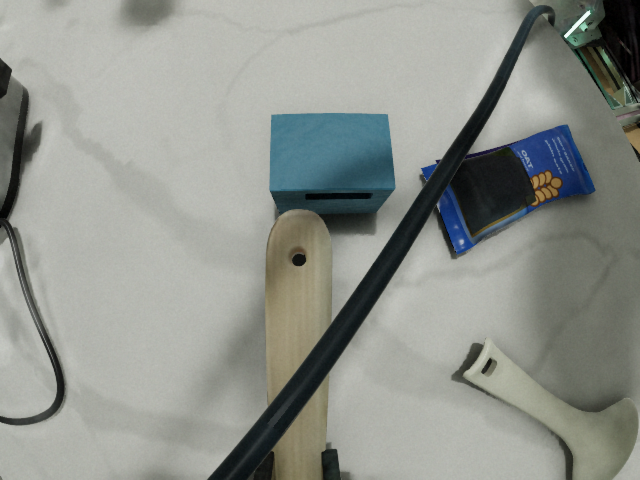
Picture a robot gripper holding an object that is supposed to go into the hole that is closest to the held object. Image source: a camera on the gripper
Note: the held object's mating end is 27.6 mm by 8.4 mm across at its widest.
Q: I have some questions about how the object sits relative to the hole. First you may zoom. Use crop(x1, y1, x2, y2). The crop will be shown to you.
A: crop(200, 160, 470, 430)
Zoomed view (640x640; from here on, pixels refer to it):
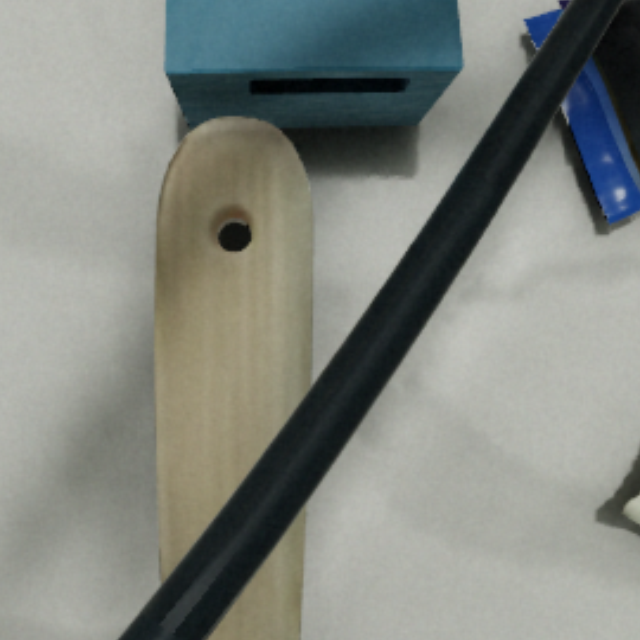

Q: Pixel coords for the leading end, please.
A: (238, 119)

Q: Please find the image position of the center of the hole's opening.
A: (329, 85)

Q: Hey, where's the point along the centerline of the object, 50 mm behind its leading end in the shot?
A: (229, 399)

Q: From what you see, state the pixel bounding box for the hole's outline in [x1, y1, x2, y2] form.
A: [248, 77, 412, 94]

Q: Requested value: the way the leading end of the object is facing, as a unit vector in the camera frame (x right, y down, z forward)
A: [0.03, -0.99, 0.14]

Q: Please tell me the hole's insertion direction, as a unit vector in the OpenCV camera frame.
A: [-0.03, -0.99, 0.15]

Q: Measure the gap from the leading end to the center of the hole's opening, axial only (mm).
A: 5.1 mm

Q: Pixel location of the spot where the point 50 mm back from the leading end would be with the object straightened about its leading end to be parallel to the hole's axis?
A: (244, 400)

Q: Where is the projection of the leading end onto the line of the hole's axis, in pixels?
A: (330, 113)

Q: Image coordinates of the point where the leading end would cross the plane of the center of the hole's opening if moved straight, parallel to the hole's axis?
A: (238, 92)

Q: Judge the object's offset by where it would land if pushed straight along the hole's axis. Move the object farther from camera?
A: No

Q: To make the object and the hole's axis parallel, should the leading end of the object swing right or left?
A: left

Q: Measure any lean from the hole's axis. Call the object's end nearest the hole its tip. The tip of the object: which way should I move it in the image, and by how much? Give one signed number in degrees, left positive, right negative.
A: 3.1°

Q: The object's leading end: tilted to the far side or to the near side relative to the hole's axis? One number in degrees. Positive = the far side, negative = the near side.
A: -0.9

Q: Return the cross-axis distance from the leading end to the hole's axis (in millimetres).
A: 16.6 mm
